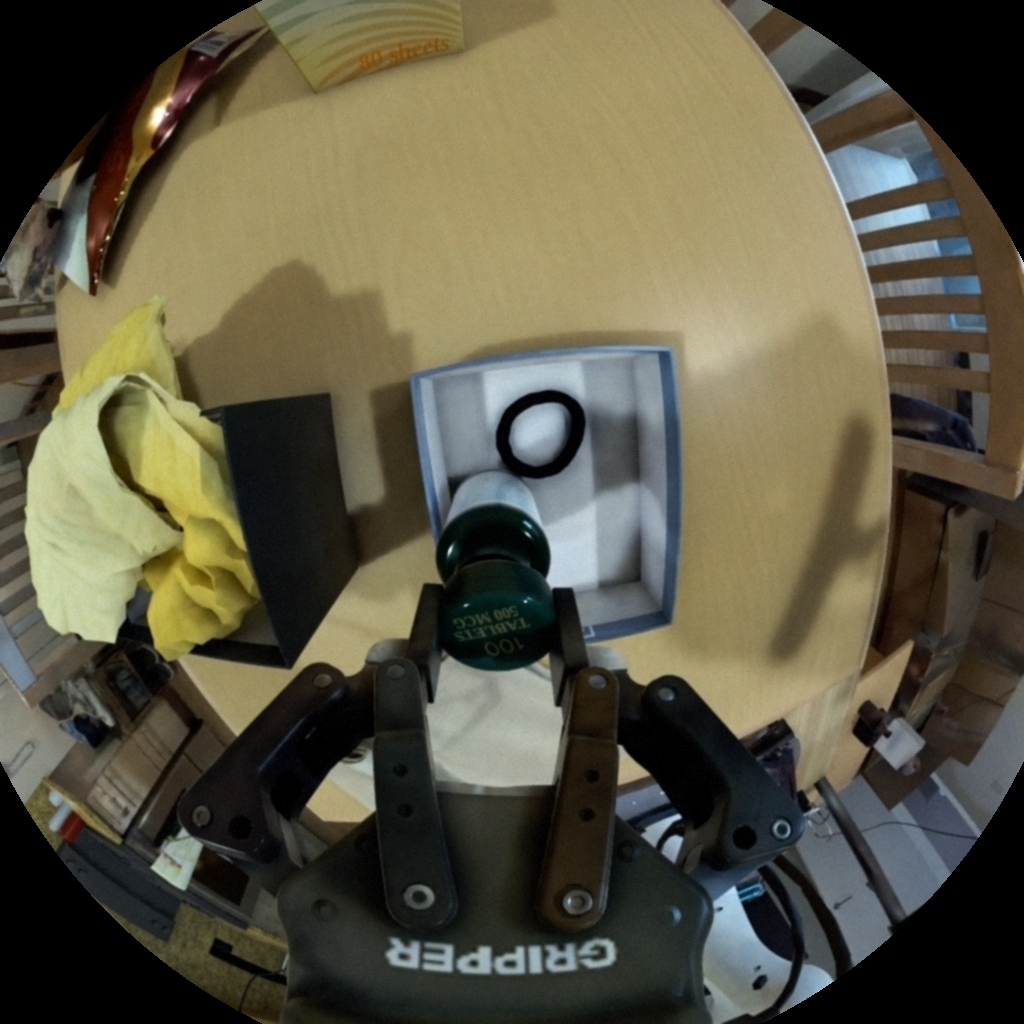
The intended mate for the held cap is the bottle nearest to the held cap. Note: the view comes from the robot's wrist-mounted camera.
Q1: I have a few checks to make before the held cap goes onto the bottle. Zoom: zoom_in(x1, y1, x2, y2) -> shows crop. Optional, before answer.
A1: zoom_in(410, 510, 570, 670)
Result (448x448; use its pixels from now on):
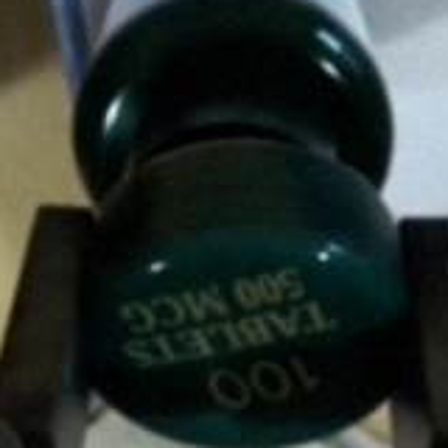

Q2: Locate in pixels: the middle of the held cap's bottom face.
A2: (244, 256)

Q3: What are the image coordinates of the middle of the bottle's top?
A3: (231, 226)

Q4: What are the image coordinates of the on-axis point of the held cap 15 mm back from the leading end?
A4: (244, 345)

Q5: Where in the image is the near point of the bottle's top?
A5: (231, 120)

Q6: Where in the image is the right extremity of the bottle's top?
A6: (348, 226)

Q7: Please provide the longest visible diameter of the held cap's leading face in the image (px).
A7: 310 px

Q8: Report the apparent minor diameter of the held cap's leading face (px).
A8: 218 px

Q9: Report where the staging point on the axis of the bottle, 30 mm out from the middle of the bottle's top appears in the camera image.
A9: (230, 359)

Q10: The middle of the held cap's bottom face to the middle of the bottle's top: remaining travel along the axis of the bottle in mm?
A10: 8.2 mm

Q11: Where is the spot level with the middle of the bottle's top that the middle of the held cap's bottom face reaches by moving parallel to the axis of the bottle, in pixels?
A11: (244, 224)

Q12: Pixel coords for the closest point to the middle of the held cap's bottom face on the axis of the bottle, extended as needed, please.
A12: (231, 258)

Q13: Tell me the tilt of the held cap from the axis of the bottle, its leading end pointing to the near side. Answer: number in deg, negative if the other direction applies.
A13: +14

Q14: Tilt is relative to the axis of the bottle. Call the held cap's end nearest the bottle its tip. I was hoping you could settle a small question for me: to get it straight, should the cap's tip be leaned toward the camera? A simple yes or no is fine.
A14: No

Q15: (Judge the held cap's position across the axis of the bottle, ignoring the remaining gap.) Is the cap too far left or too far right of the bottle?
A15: right

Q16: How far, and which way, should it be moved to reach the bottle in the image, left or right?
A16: 1.7 mm left

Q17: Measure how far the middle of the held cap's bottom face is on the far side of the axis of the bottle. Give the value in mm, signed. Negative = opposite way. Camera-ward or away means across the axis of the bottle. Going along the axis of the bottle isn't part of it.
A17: -0.4

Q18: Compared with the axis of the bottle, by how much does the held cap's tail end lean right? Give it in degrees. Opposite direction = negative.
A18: 0
